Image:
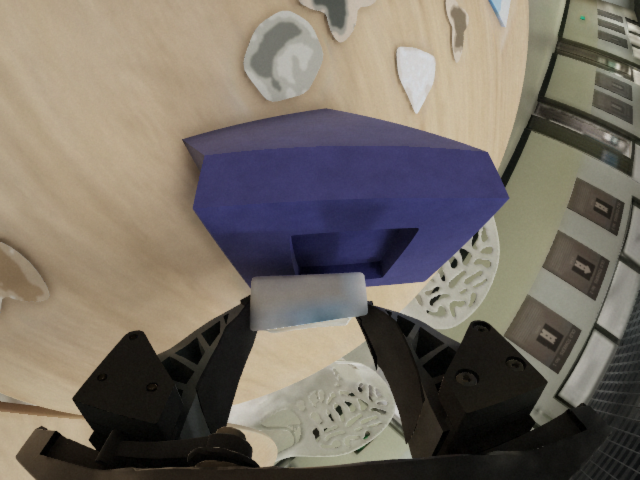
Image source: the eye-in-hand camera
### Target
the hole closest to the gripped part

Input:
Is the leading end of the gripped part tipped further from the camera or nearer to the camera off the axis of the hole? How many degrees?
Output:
3.7° nearer
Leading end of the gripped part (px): (308, 288)
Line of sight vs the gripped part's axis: 77.6°
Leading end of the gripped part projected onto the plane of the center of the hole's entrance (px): (307, 275)
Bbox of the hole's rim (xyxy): [286, 227, 420, 284]
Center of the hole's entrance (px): (347, 261)
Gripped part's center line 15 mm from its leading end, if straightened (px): (309, 315)
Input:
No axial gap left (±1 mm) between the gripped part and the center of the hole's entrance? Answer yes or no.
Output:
No
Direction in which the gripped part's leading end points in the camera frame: [-0.04, -0.92, 0.38]
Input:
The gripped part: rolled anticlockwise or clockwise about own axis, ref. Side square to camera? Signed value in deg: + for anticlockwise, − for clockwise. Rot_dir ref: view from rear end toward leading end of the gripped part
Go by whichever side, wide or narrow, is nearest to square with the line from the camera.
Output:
1.1
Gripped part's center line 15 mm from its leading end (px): (309, 315)
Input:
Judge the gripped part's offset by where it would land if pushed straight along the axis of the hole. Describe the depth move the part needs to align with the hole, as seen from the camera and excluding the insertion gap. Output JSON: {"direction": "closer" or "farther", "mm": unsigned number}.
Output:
{"direction": "closer", "mm": 16.8}
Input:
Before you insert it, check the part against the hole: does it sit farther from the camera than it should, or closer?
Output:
Farther
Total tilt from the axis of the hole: 3.9°
